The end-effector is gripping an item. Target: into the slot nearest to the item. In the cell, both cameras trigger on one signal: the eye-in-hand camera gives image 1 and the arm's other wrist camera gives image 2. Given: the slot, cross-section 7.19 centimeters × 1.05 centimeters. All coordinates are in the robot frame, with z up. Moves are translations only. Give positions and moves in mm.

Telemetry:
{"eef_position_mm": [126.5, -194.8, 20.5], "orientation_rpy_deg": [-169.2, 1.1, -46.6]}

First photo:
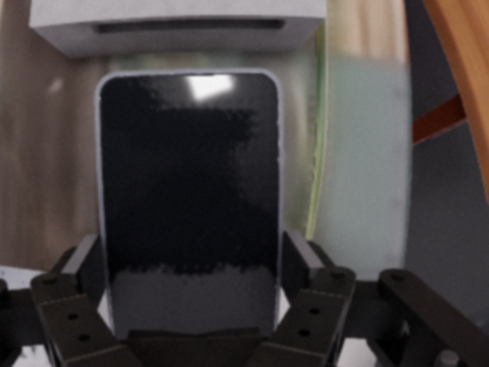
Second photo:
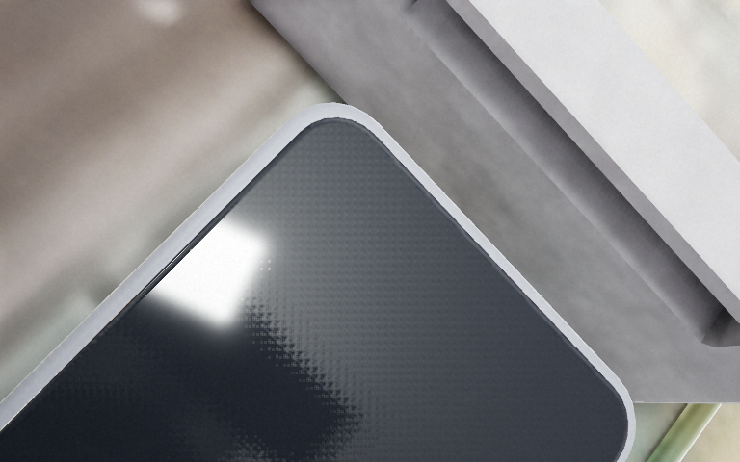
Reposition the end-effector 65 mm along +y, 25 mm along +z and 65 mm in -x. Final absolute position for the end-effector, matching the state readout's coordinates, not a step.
[61.5, -129.8, 45.5]
